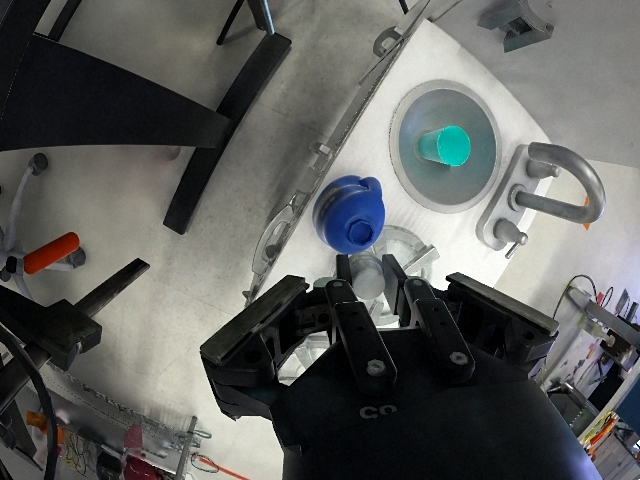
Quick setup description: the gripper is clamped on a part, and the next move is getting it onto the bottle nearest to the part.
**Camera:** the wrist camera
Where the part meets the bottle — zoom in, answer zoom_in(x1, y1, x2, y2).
zoom_in(290, 210, 400, 320)
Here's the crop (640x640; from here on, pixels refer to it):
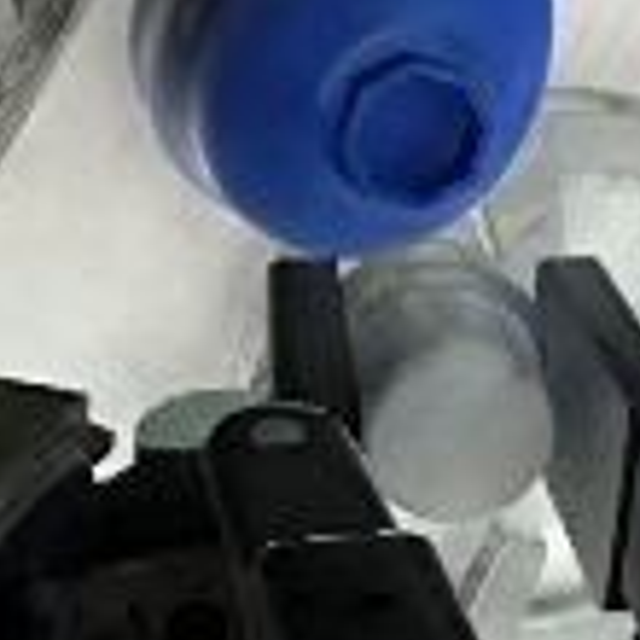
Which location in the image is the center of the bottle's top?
(419, 138)
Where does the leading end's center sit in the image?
(426, 341)
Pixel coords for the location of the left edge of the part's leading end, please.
(313, 342)
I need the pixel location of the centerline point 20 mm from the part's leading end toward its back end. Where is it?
(456, 425)
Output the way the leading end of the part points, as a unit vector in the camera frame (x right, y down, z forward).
[-0.01, -0.32, 0.95]
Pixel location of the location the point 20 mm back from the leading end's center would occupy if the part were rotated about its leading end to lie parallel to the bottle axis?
(473, 420)
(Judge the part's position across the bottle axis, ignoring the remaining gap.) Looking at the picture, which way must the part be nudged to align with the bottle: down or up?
Up
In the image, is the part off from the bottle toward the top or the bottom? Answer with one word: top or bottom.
bottom
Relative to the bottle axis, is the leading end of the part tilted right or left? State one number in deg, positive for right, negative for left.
5.0
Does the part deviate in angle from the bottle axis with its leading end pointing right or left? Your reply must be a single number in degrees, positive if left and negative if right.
-5.0
